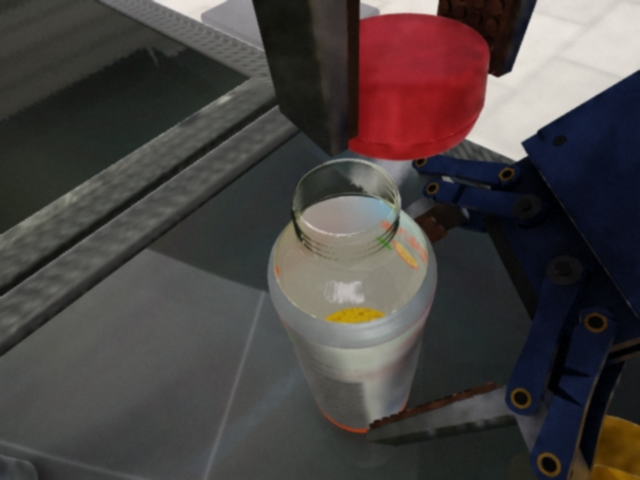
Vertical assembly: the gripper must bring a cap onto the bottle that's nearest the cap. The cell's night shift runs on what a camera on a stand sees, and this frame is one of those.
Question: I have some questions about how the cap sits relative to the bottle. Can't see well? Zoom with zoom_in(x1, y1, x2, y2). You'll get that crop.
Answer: zoom_in(220, 0, 560, 340)
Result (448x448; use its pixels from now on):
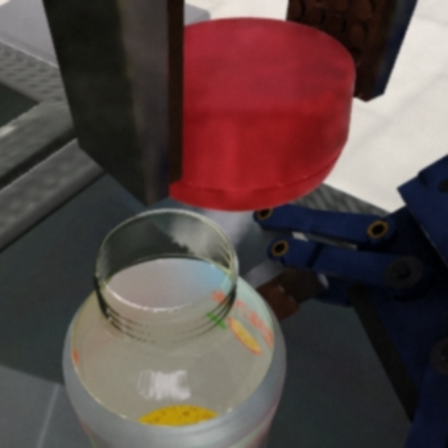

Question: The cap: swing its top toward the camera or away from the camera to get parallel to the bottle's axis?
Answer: Toward

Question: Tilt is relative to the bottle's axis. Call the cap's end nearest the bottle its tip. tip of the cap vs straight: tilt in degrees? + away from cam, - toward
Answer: -4°

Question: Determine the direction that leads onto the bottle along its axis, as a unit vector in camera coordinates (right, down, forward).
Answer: [0.11, 0.59, 0.80]

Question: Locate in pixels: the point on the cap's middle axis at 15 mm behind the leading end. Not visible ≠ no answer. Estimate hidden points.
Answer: [238, 76]

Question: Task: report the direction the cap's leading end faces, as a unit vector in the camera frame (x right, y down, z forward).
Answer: [0.07, 0.64, 0.76]

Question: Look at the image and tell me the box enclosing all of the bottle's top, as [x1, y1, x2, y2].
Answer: [94, 209, 234, 312]

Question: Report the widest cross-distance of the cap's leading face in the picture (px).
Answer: 199 px

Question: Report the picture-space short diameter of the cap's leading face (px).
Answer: 112 px

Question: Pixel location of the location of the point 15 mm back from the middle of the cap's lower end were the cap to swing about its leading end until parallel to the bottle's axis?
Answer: [236, 79]

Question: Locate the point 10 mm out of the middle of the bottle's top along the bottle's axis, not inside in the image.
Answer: [160, 222]

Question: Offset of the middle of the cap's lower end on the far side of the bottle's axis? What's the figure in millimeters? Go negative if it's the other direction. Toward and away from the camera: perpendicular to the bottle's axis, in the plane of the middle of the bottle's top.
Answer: +9.2

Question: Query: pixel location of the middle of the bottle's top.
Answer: [163, 257]

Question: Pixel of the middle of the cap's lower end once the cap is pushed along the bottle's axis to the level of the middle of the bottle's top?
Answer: [228, 224]

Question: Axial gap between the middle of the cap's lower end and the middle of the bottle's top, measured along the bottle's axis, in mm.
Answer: 18.5 mm

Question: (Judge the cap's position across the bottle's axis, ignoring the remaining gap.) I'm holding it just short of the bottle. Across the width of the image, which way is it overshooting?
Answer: To the right.

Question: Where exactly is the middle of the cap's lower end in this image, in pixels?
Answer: [232, 153]

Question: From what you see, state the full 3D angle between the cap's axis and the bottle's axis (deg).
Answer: 4°
